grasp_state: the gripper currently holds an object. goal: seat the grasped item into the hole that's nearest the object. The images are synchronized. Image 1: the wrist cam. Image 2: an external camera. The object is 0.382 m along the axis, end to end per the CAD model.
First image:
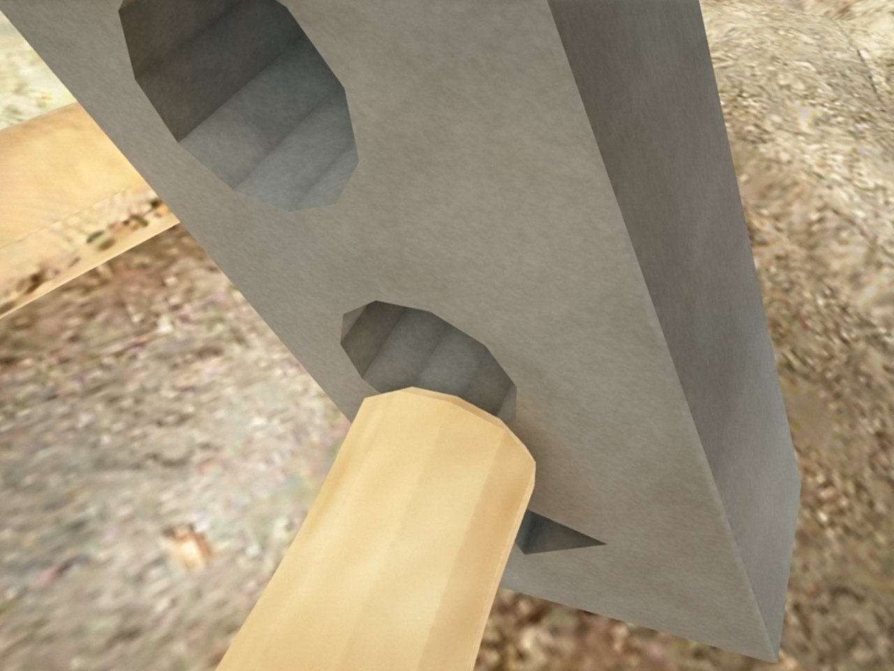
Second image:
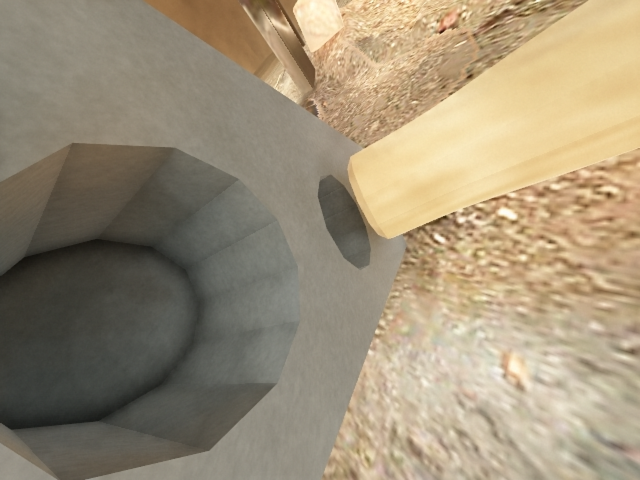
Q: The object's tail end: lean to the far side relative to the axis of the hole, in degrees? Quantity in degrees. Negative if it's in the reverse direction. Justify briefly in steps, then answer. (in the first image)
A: If it were straight, the object would be seen about 64° from end-on
It's seen about 66° from end-on
Its tail end leans 66 - 64 = 2° to the far side, so its leading end points to the near side
Final answer: 2

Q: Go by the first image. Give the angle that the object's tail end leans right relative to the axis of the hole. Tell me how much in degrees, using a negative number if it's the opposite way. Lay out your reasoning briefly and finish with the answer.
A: Leading end at [451, 433]
30 mm back along its center line: [380, 603]
If it were straight, that would be at [368, 596]
The difference has a component of 14.1 px right
At about 6.72 px/mm, that's 14.1 / 6.72 = 2.1 mm
Its tail end leans asin(2.1 / 30) = 4° that way, so its leading end points left
Final answer: 4

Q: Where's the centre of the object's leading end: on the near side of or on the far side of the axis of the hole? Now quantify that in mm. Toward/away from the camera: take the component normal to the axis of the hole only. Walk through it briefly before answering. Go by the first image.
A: The first image: leading end at [451, 433], hole at [425, 373]
The second image: leading end at [366, 201], hole at [347, 220]
Let g be the gap along the axis, d the offset away from the first image's camera, and s the offset to the right in the first image
s ≈ 9.0 mm
In the first image it looks 6.9 mm out along the axis: 0.87 g + 0.49 d - 0.02 s = 6.9
In the second image it looks -3.8 mm across the axis (down is positive): 0.7 d - 0.71 s = -3.8
Solving: g = 6.1 mm, d = 3.7 mm
Final answer: Far side, 3.7 mm
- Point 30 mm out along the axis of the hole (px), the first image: [338, 524]
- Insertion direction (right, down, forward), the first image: [0.42, -0.72, 0.55]
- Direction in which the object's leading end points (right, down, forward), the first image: [0.36, -0.77, 0.53]
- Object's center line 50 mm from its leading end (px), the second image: [538, 115]
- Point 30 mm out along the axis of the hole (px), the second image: [443, 178]
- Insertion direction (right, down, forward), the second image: [-0.81, 0.34, 0.49]
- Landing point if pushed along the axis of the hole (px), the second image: [351, 208]
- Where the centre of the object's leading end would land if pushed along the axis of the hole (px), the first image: [465, 406]
